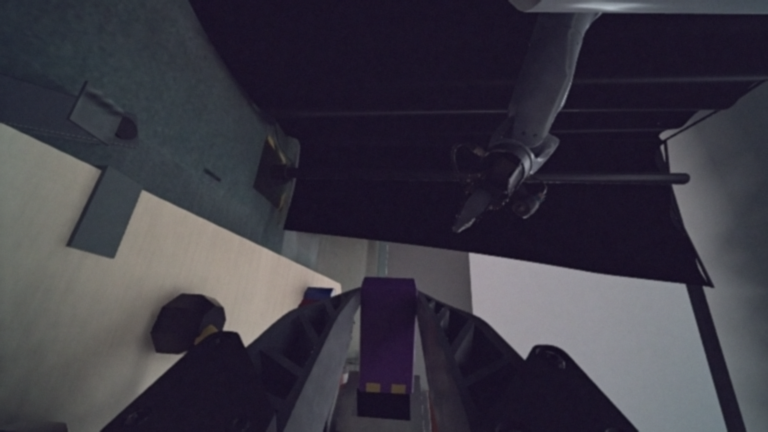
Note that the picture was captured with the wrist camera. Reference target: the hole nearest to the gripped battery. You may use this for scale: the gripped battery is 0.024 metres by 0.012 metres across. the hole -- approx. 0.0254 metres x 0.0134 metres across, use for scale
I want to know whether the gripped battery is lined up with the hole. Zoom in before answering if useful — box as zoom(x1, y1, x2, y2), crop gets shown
zoom(290, 230, 490, 430)
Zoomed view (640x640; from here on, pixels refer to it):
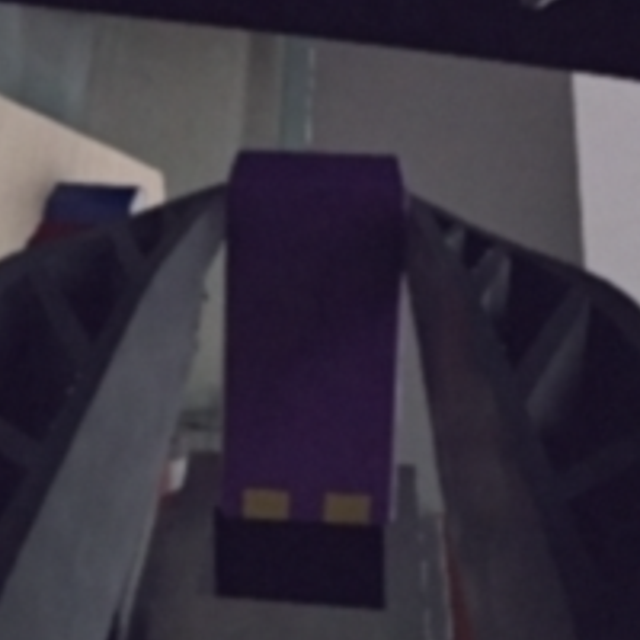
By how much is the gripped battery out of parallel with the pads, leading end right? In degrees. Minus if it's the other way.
0
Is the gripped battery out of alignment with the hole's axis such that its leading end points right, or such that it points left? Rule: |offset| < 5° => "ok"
ok
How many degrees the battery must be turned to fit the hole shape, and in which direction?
2° clockwise
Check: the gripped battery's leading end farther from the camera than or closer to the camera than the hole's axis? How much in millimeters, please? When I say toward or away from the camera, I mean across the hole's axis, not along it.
5.5 mm farther
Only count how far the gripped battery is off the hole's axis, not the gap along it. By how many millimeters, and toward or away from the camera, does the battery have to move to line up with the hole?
5.5 mm toward the camera.
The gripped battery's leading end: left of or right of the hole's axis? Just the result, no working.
Right
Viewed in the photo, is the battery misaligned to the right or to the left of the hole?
Right
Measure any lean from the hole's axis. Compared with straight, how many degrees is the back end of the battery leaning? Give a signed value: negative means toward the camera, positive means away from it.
+9°
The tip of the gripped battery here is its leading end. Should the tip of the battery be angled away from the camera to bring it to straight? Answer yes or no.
yes
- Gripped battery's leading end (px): (307, 492)
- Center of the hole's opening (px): (293, 554)
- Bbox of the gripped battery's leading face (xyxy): [218, 458, 394, 531]
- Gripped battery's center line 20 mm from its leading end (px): (311, 362)
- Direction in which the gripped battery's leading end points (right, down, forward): [-0.03, 0.99, 0.12]
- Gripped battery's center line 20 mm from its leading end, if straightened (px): (308, 379)
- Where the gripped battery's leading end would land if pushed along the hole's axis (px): (306, 517)
